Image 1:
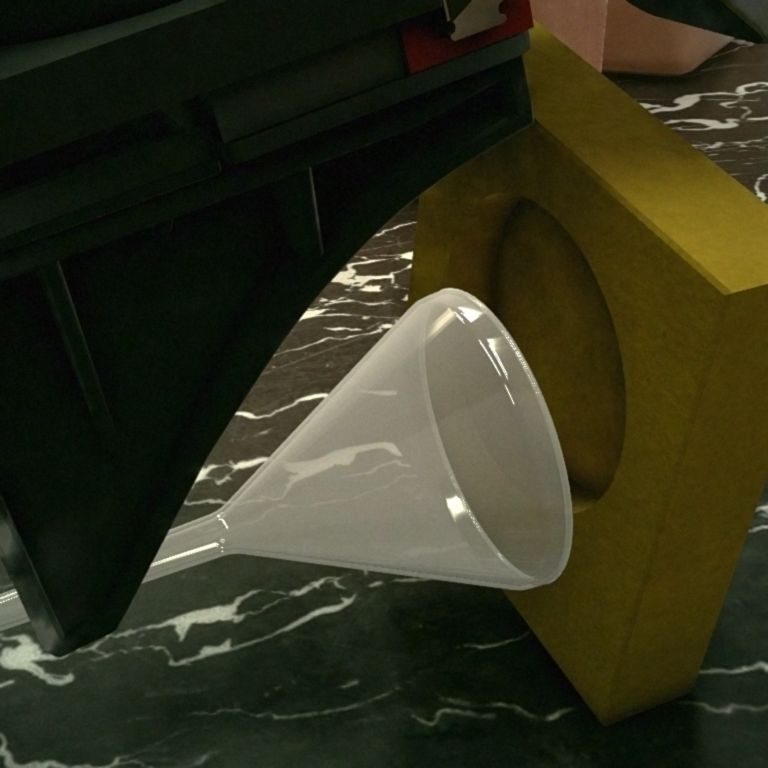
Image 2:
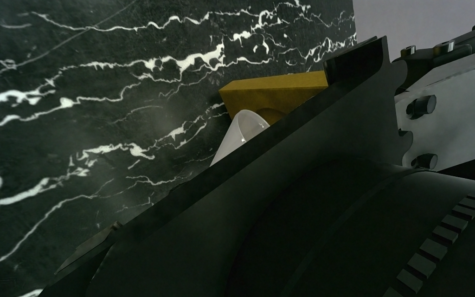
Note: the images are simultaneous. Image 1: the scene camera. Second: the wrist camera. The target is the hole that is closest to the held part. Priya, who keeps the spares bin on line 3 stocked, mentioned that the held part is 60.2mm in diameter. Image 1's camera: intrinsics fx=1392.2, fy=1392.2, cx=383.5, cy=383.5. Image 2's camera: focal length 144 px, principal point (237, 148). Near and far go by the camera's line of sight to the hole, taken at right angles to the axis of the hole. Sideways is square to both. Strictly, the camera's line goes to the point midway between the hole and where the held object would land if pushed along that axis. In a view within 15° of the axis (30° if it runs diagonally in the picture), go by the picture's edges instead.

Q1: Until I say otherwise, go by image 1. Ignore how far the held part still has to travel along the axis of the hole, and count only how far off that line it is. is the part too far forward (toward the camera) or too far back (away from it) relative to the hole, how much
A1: too far back, 13.1 mm
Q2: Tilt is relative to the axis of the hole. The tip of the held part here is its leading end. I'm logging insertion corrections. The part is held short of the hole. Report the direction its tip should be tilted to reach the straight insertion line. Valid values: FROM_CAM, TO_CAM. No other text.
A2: FROM_CAM
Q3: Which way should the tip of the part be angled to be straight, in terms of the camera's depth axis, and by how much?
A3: Away from the camera, 5.9°
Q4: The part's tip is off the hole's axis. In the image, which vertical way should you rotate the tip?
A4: Down
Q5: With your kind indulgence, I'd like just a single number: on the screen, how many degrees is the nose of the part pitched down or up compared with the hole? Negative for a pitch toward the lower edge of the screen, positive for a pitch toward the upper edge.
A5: +3.5°
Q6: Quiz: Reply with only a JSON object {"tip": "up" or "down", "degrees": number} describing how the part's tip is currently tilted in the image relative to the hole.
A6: {"tip": "up", "degrees": 3.5}
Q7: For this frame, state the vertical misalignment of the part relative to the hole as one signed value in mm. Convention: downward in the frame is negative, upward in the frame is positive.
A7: -13.1 mm
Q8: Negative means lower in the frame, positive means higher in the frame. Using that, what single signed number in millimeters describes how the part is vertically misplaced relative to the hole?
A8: -13.1 mm
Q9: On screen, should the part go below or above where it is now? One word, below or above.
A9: above
